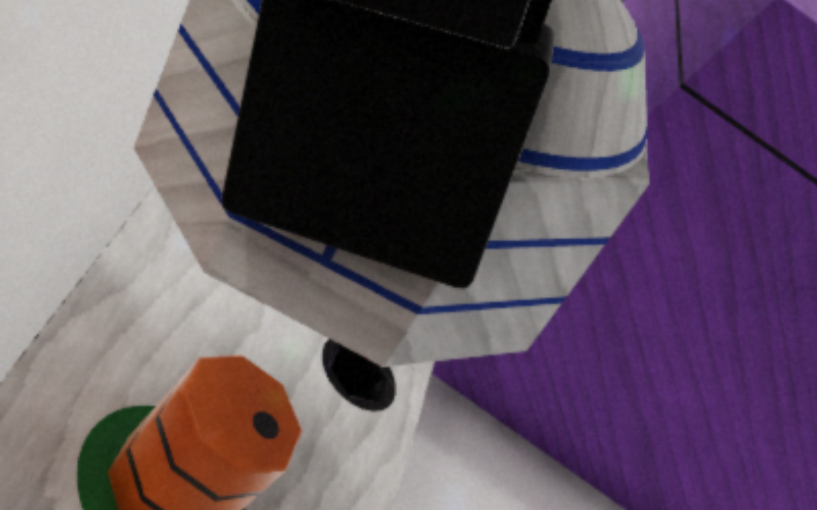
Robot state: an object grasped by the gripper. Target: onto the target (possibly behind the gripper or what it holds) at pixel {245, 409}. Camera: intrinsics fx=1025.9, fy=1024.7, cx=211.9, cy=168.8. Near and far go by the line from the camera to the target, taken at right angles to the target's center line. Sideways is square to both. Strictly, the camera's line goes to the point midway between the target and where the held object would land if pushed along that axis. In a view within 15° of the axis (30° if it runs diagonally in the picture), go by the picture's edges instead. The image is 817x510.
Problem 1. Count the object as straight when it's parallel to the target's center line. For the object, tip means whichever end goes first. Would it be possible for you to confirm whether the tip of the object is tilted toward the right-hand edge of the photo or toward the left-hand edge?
It is tilted toward the right-hand edge.
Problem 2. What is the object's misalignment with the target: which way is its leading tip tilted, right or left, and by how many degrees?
Right, 11 degrees
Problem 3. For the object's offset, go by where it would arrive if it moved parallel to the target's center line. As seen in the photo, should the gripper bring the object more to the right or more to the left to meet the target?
It should bring it more to the right.
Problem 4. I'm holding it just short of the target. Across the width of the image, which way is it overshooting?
To the left.
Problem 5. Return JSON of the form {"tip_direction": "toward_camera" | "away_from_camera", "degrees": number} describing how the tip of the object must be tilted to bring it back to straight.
{"tip_direction": "away_from_camera", "degrees": 3}
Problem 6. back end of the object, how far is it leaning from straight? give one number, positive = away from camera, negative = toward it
+3°
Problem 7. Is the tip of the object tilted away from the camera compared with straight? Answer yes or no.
no
